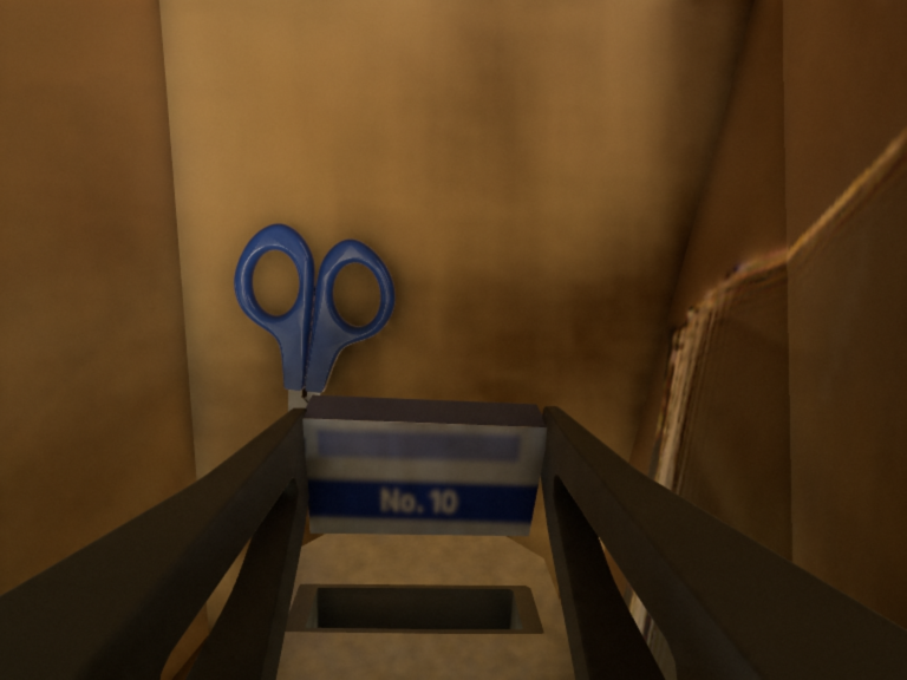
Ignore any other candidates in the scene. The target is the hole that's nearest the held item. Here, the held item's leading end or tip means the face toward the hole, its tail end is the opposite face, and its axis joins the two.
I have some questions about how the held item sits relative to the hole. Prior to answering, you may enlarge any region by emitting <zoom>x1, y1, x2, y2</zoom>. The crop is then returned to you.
<zoom>130, 210, 600, 680</zoom>
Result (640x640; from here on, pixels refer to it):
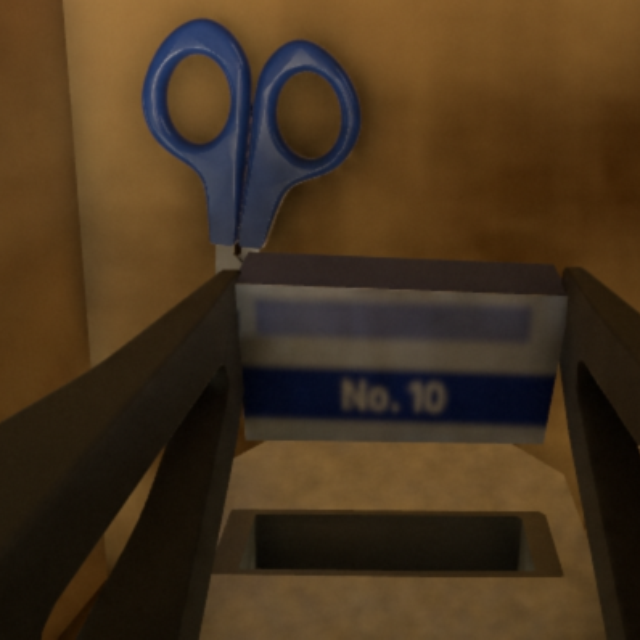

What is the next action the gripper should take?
Swing the held item's tail end 4° away from the camera, pivoting on its leading end. Move the held item 3.2 mm away from the camera. Then push it straight in.
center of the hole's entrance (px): (389, 541)
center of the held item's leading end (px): (397, 420)
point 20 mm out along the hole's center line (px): (393, 442)
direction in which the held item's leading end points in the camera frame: [-0.06, 0.96, 0.27]

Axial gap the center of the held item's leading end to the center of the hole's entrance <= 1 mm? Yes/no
no
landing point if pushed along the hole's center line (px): (391, 553)
